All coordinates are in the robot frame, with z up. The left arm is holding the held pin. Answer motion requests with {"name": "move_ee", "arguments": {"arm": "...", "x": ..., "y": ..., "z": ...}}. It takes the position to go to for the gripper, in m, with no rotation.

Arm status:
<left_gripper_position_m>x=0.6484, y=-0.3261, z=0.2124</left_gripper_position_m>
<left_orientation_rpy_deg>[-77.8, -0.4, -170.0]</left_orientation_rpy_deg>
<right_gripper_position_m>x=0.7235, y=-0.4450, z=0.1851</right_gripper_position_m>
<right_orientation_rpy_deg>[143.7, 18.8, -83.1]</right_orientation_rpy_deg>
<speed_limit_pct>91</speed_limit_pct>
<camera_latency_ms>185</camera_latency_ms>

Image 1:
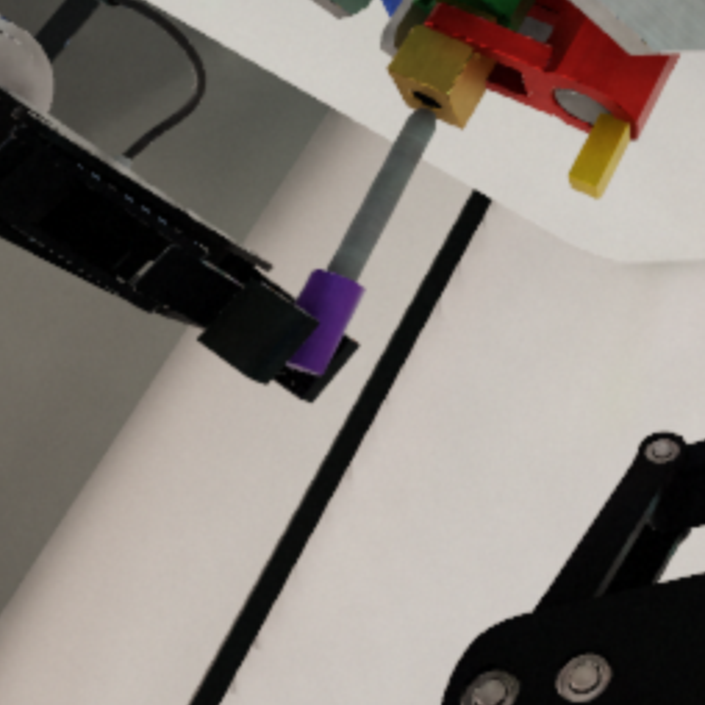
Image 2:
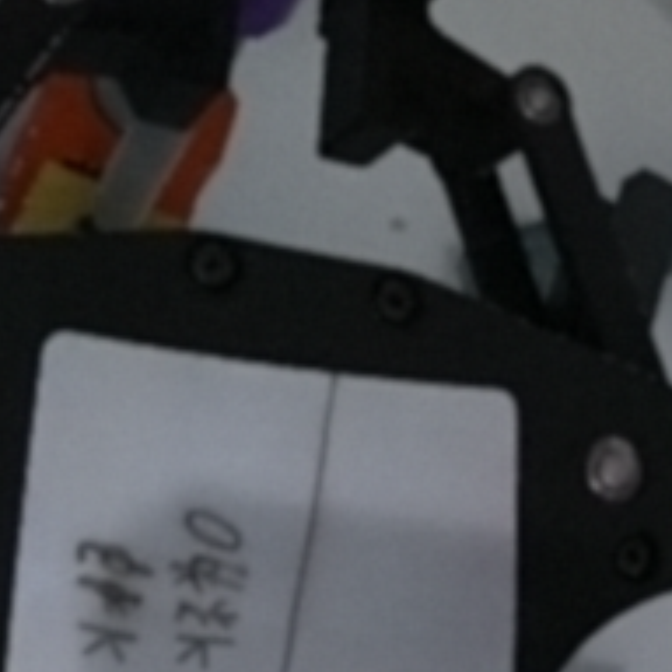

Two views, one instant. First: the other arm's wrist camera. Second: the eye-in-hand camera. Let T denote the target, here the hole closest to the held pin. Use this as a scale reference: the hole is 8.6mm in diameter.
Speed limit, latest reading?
91%
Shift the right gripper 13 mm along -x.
{"name": "move_ee", "arguments": {"arm": "right", "x": 0.7105, "y": -0.4450, "z": 0.1851}}
